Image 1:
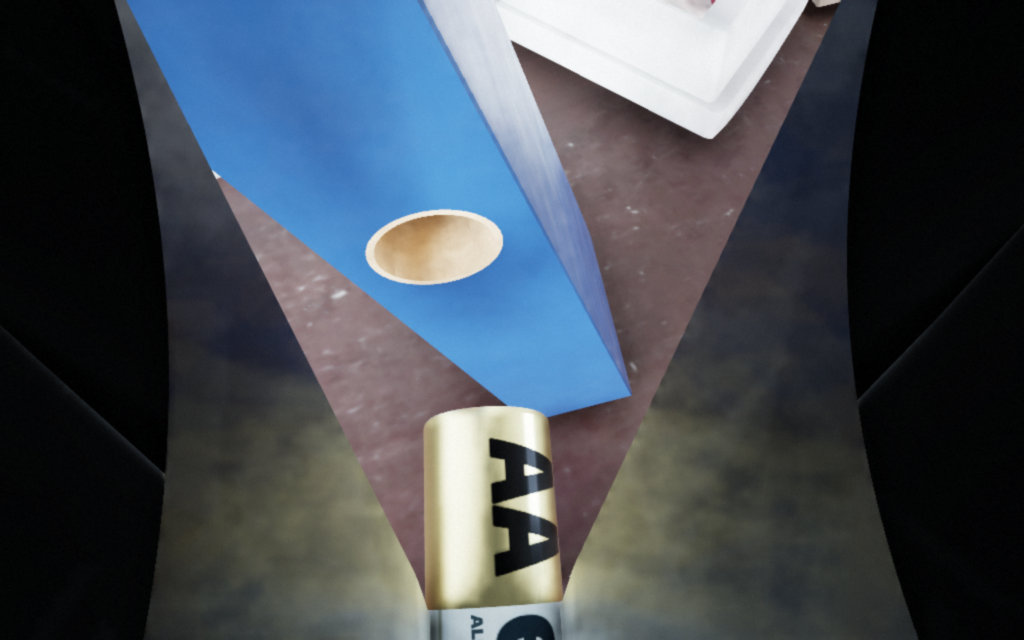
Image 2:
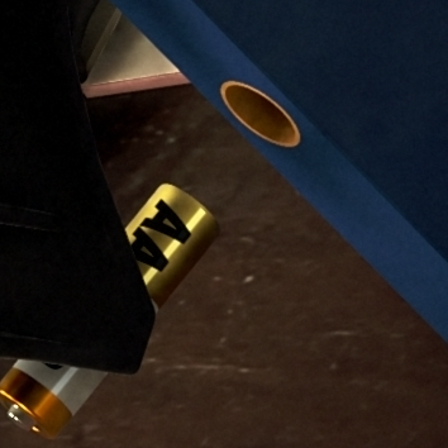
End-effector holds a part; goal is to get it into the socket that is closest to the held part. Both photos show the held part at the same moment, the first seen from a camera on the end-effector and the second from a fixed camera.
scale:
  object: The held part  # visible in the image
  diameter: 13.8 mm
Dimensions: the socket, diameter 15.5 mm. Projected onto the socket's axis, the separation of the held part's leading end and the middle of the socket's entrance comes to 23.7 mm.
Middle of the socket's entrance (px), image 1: (435, 250)
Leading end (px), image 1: (486, 420)
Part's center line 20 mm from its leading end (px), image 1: (495, 618)
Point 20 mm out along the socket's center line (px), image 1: (456, 398)
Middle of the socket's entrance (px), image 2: (260, 114)
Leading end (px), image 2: (192, 207)
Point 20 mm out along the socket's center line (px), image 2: (197, 195)
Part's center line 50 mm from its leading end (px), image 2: (18, 421)
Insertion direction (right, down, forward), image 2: [0.59, -0.75, 0.32]
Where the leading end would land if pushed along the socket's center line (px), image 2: (266, 110)
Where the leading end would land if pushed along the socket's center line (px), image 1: (457, 240)
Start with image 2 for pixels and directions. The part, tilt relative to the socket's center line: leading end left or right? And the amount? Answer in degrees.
Right, 1 deg
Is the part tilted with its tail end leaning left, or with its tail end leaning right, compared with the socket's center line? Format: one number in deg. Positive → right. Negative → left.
-1
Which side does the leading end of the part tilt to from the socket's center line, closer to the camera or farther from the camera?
Closer
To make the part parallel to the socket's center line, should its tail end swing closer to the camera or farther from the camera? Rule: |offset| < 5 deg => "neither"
Closer
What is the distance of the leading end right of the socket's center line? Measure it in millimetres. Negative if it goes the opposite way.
0.6
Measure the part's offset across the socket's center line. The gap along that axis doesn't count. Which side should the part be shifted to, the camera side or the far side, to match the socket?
The far side, 3.2 mm.
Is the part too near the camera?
Yes
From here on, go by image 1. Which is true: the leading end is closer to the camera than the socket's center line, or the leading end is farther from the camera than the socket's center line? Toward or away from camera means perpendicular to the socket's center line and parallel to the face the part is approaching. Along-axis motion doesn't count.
Closer
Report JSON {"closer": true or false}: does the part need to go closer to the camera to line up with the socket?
{"closer": false}
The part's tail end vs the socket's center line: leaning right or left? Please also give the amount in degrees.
Left, 6 deg
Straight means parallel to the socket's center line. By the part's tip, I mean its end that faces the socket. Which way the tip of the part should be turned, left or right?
It should be turned to the left.
